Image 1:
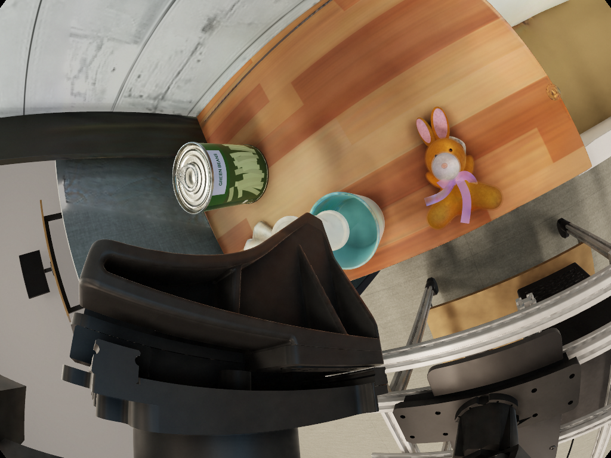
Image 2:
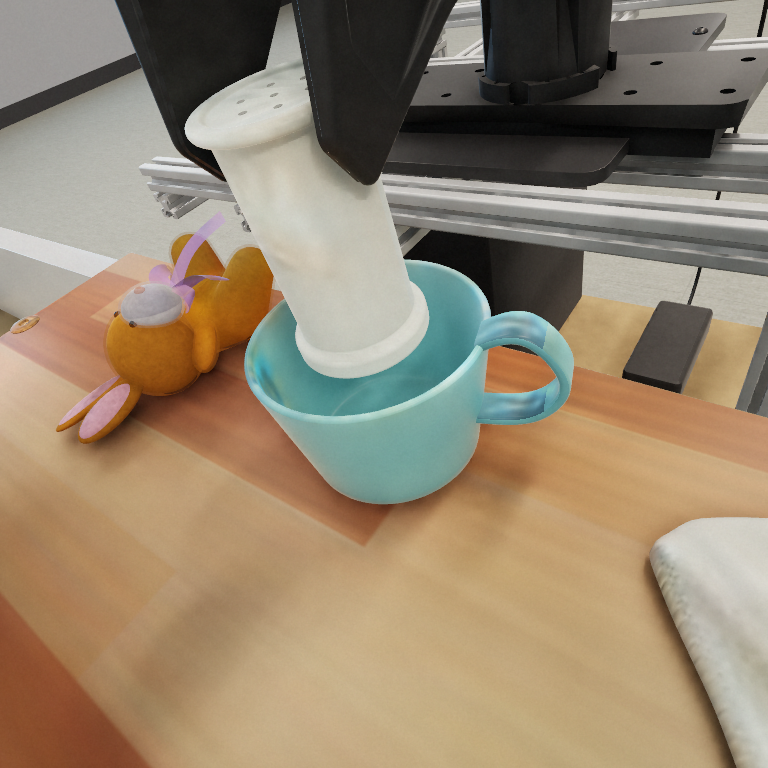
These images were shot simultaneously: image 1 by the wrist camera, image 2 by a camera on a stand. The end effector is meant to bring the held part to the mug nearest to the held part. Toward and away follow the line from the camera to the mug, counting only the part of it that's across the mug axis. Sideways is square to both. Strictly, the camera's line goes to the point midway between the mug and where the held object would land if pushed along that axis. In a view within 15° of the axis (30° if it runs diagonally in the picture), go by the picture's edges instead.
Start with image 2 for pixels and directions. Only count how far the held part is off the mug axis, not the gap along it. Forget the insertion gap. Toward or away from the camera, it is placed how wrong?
Too much toward the camera

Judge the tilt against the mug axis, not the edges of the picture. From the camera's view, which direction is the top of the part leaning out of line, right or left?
Left

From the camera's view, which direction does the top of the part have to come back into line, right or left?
Right

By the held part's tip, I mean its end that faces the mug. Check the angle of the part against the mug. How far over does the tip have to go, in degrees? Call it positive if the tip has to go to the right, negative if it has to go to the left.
-3°

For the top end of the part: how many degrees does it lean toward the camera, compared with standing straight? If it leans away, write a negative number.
+2°

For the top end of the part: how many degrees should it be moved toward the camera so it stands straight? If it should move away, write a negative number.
-2°

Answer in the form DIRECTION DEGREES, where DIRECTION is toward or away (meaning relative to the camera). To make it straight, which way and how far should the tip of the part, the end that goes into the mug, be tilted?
toward 2
